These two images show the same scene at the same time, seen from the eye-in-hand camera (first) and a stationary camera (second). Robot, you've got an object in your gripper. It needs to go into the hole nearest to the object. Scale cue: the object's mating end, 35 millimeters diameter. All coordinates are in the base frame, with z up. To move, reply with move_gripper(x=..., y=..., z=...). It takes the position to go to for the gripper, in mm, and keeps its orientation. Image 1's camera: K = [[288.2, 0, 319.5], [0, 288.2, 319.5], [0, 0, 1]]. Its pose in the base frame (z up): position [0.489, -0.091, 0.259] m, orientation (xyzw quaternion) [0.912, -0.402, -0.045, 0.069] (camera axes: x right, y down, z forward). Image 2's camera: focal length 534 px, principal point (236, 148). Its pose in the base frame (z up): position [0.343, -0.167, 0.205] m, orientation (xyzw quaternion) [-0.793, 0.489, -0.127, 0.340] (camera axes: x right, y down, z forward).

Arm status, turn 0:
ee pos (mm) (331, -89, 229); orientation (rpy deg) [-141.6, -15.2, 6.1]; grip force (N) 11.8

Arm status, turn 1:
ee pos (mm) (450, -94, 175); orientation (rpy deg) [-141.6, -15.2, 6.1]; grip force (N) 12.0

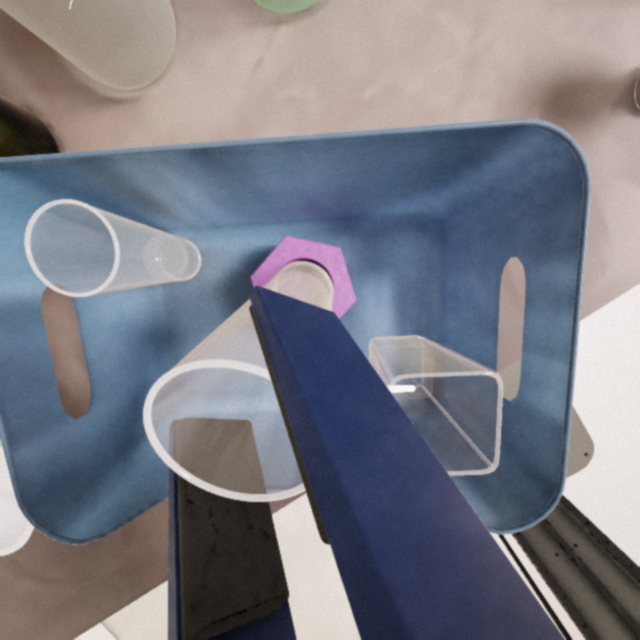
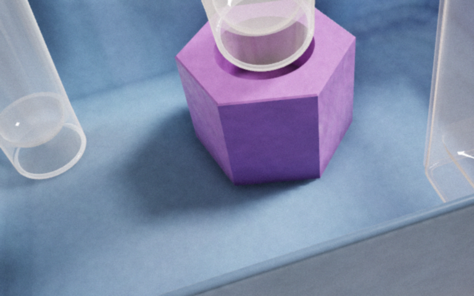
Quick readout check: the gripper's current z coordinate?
175 mm

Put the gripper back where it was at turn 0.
move_gripper(x=331, y=-89, z=229)

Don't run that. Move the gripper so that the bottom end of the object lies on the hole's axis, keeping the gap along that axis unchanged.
move_gripper(x=450, y=-93, z=175)
